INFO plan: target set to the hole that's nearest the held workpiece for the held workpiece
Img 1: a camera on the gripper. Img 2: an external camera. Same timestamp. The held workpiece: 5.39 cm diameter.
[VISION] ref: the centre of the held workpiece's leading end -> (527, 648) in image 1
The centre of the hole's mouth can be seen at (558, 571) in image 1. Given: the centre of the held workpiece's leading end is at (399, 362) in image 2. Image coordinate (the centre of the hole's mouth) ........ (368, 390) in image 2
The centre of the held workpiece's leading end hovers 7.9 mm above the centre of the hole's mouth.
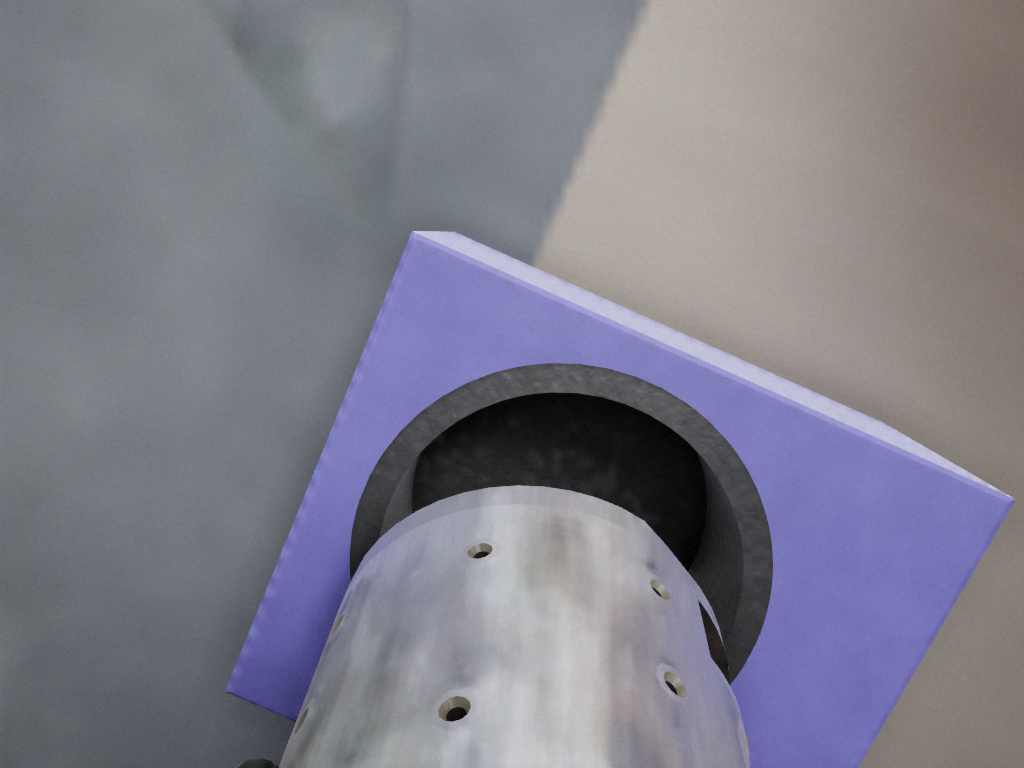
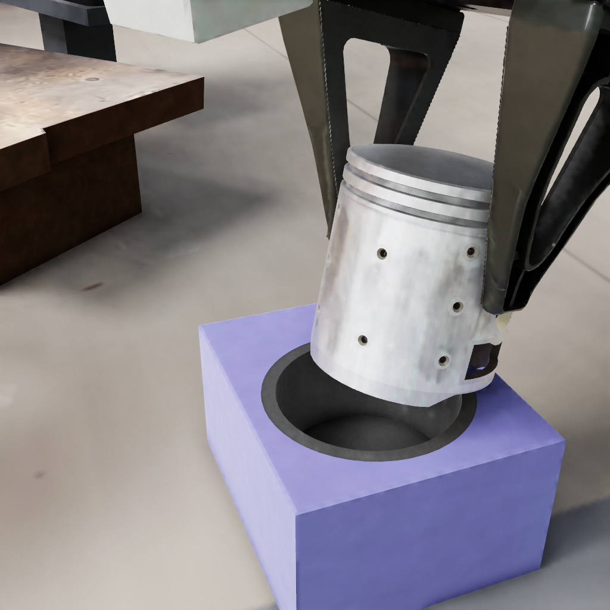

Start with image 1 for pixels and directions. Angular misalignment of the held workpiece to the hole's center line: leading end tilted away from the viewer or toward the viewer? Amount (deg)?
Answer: toward, 14°
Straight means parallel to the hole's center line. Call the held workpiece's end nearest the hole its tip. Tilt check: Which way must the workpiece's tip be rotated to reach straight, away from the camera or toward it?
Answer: The tip must be rotated 14° away from the camera.
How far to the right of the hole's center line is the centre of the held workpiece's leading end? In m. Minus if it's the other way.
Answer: -0.004
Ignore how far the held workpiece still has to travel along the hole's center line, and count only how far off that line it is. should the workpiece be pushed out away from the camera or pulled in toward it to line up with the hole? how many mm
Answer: pulled in toward the camera, 8 mm
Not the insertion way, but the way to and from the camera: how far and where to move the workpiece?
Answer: 8 mm closer to the camera
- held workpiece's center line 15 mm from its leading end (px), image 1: (521, 730)
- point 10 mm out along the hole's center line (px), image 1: (558, 600)
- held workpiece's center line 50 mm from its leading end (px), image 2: (438, 198)
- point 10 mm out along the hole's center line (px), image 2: (369, 362)
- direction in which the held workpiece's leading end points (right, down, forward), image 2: [-0.17, 0.92, 0.34]
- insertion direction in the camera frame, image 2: [0.00, 0.87, 0.49]
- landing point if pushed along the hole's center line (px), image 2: (397, 384)
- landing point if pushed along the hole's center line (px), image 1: (528, 623)
